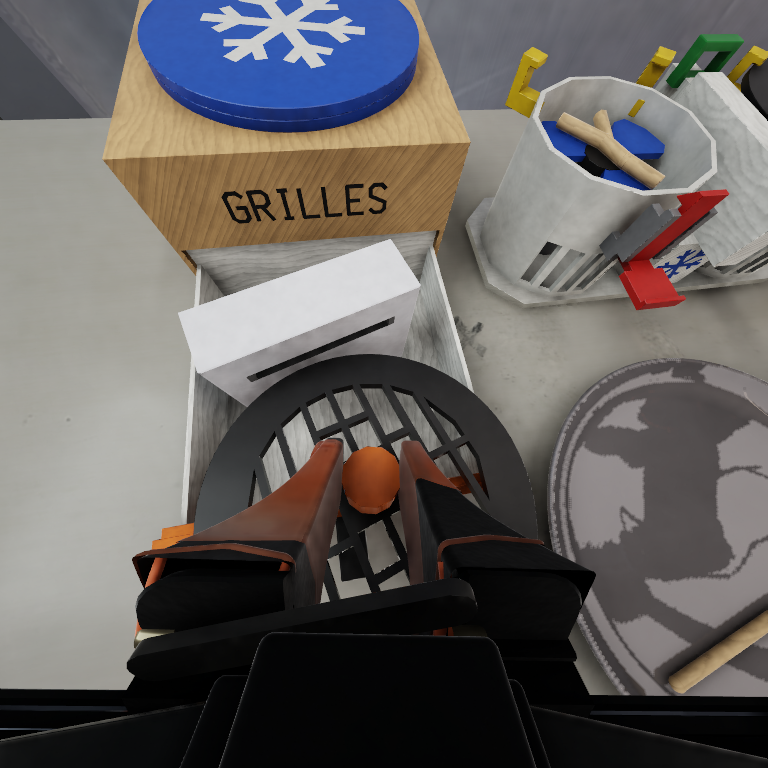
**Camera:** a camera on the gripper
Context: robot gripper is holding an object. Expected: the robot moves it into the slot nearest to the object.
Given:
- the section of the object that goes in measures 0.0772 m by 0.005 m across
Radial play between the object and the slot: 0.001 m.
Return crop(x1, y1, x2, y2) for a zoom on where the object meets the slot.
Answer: crop(140, 240, 510, 610)
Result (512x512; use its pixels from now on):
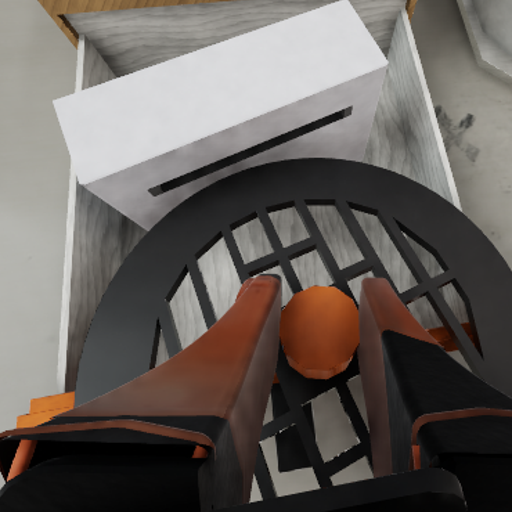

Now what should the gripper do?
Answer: Swing the object's back end 10° away from the camera, pivoting on its leading end. Turn it 5° counterclockwise, as seen from its back end. Shift the object 8.8 mm right and 8.5 mm towards the camera. Then slide it straight in.

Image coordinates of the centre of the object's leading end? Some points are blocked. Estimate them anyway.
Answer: x=243, y=173

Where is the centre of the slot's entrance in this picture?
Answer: x=256, y=149

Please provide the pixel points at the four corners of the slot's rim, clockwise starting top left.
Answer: x=156, y=186, x=344, y=108, x=343, y=117, x=163, y=192

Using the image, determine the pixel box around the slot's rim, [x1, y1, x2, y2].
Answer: [156, 108, 344, 192]

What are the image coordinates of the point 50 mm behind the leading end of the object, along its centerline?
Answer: x=291, y=277

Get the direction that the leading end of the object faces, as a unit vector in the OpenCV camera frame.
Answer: [-0.44, -0.78, 0.45]

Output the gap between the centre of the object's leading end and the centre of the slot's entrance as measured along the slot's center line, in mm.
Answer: 3.2 mm

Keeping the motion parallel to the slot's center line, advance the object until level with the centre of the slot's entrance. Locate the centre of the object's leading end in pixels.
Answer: x=240, y=167

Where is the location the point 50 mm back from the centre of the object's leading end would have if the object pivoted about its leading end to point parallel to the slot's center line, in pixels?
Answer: x=294, y=282
